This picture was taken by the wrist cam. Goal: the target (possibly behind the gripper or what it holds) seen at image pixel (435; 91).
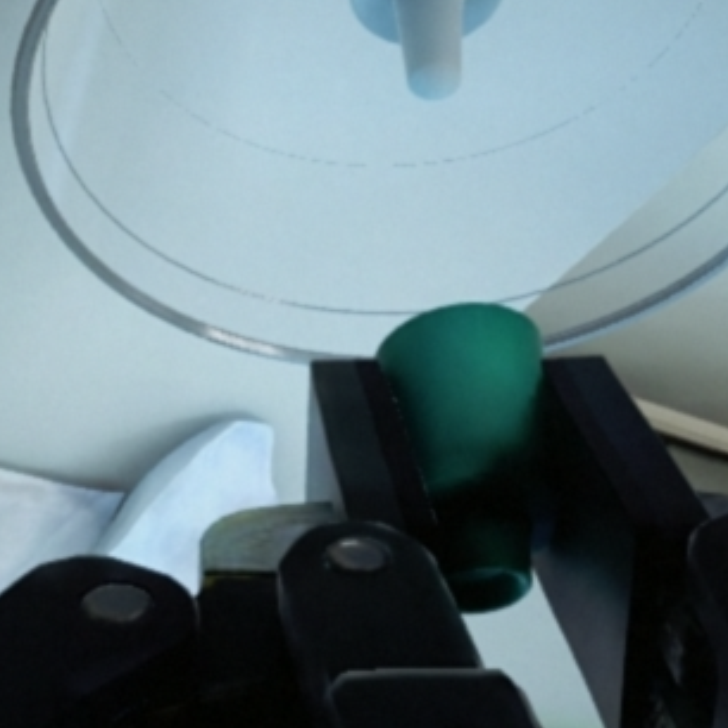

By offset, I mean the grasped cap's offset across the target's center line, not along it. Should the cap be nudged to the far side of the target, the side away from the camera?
No
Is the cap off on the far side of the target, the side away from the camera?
Yes
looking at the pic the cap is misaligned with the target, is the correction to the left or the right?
to the right
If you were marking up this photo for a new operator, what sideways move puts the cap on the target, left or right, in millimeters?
Right, 1 mm
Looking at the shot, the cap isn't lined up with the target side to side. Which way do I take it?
Right
